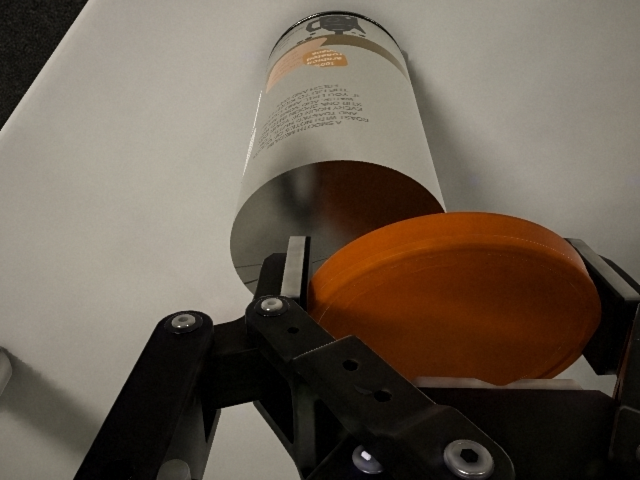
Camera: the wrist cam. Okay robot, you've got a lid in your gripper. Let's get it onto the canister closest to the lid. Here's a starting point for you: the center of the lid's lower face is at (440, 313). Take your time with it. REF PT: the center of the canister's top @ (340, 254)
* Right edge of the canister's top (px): (452, 241)
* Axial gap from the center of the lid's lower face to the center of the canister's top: 31.8 mm

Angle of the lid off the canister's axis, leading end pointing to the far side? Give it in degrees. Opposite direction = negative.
-4.9

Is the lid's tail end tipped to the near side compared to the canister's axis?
No
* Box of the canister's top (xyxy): [229, 160, 452, 325]
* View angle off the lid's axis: 54.7°

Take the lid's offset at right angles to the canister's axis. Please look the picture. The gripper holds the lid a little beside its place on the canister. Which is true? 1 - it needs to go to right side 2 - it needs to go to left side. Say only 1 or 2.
2

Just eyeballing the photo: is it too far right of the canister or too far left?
It's too far right.
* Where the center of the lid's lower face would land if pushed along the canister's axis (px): (424, 237)

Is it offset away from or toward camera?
Toward
